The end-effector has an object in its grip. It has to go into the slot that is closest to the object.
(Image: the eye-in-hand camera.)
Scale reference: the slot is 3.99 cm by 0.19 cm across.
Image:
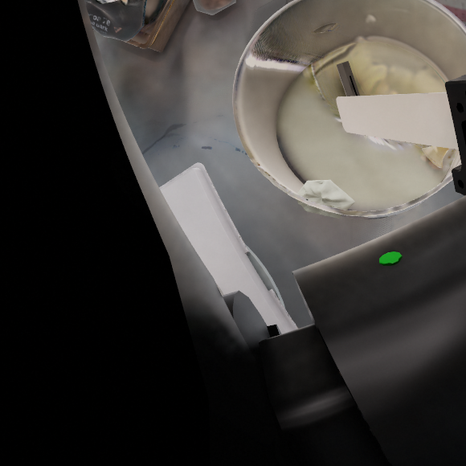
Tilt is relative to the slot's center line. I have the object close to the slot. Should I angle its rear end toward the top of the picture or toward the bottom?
Top

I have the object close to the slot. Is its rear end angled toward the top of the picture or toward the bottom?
Bottom

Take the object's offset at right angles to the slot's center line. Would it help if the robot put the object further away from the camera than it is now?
Yes

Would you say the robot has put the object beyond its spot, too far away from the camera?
No

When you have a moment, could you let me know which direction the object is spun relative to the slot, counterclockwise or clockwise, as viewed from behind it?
Clockwise

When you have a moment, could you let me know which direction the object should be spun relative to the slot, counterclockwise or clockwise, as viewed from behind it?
Counterclockwise

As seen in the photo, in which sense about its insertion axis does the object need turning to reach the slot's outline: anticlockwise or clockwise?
anticlockwise

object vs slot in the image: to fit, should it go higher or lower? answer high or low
high

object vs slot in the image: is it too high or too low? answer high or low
low

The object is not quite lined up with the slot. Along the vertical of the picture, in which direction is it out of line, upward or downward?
Downward
